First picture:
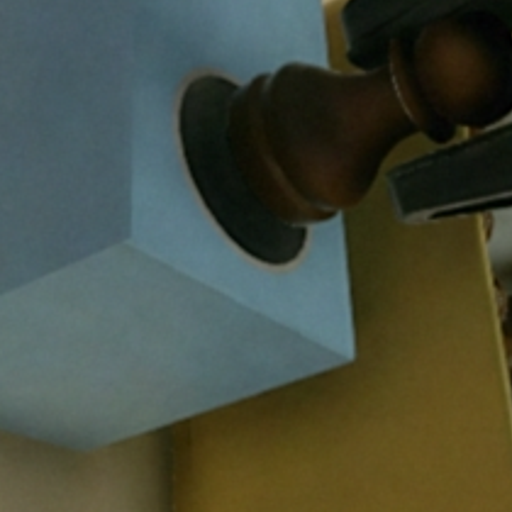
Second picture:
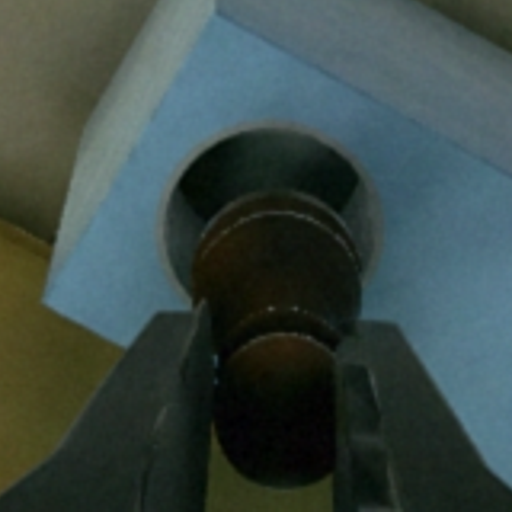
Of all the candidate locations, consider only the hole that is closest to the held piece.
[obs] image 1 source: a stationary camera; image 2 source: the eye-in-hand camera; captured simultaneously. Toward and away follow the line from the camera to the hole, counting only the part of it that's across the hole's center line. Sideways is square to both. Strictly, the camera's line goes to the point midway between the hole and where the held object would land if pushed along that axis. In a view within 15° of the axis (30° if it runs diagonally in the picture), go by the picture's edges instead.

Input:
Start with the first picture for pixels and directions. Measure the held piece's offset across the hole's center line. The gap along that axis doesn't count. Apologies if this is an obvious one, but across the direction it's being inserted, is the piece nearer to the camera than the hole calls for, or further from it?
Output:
further
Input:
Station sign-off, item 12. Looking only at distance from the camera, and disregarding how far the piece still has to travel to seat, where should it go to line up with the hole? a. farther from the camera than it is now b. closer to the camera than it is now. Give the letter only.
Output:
b
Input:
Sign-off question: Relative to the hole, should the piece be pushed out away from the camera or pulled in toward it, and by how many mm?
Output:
In toward the camera, 2.4 mm
